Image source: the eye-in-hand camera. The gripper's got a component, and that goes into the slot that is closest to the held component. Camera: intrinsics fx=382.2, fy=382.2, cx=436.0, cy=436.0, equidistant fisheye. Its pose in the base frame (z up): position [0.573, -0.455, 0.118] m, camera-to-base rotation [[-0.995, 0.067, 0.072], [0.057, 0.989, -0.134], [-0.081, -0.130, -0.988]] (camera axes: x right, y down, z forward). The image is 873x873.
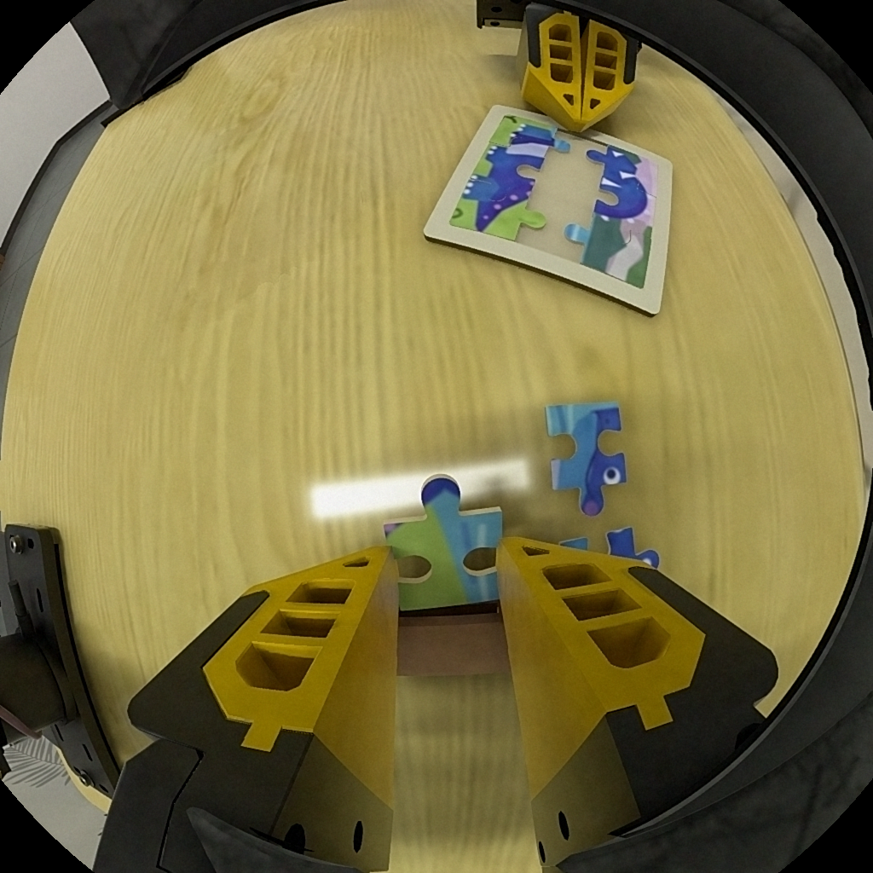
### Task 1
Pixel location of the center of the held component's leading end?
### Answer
(450, 603)
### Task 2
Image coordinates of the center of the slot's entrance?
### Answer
(445, 610)
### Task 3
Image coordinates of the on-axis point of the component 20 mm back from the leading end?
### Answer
(445, 547)
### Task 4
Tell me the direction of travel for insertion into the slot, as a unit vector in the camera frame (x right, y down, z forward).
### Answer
[0.09, 0.89, 0.44]
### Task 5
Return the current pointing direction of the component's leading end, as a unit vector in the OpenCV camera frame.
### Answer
[0.09, 0.93, 0.35]
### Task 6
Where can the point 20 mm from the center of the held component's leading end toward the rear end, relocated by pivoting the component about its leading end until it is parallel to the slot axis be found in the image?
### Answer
(445, 552)
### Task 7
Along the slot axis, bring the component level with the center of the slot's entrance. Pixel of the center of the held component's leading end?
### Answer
(451, 610)
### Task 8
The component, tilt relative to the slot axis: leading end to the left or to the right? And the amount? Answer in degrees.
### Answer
1° left
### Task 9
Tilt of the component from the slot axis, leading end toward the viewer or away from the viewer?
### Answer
Toward
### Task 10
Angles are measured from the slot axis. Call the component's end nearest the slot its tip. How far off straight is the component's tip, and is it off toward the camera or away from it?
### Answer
5°, toward the camera
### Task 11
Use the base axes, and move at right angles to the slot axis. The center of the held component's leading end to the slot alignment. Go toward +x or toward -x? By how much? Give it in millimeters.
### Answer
2 mm +x
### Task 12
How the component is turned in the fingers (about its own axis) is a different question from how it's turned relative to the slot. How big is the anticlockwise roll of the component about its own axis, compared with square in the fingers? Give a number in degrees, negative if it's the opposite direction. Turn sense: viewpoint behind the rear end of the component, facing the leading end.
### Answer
3
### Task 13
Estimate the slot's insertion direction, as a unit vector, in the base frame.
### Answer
[0.00, 0.83, -0.56]
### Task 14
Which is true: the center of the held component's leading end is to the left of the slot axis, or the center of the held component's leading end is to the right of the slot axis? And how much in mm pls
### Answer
2 mm right
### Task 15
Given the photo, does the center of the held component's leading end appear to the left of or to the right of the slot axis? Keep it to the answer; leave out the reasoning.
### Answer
Right
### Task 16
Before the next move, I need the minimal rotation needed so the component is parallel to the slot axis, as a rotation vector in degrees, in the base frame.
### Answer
[-5, 0, 0]
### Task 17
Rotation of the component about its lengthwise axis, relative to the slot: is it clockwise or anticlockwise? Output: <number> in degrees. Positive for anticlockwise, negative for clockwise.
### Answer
6
